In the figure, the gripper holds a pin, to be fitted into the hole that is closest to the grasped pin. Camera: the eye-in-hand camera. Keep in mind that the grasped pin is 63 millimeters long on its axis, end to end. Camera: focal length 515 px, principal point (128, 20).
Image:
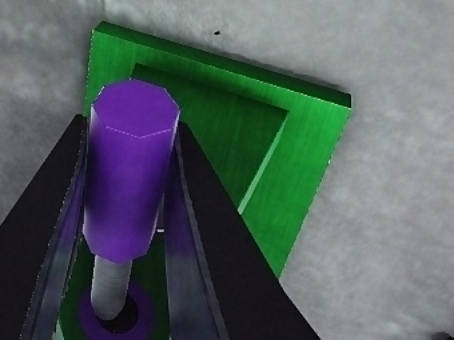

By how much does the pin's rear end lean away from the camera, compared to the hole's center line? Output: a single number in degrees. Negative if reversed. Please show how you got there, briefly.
If it were straight, the pin would be seen about 33° from end-on
It's seen about 29° from end-on
Its rear end leans 33 - 29 = 4° towards the camera, so its leading end points away from the camera
Answer: -4
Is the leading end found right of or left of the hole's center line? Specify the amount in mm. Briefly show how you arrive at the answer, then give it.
Leading end at (106, 308), hole at (117, 311)
Gap along the axis ≈ 0.8 mm
Pushed straight in, it lands at (106, 310)
Its miss has a component of 10.9 px left
Scale that way ≈ 4.27 px/mm
Offset = 10.9 / 4.27 = 2.6 mm
Answer: 2.6 mm left
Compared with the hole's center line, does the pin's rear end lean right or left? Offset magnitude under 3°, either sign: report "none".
none
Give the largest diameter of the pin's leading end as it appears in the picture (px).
29
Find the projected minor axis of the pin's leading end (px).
28
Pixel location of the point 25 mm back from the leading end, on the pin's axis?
(116, 242)
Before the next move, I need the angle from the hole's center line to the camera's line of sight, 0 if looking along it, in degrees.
33
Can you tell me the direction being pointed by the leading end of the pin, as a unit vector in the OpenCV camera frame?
[-0.10, 0.84, 0.53]
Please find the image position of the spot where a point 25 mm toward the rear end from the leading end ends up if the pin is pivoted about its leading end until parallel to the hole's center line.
(117, 235)
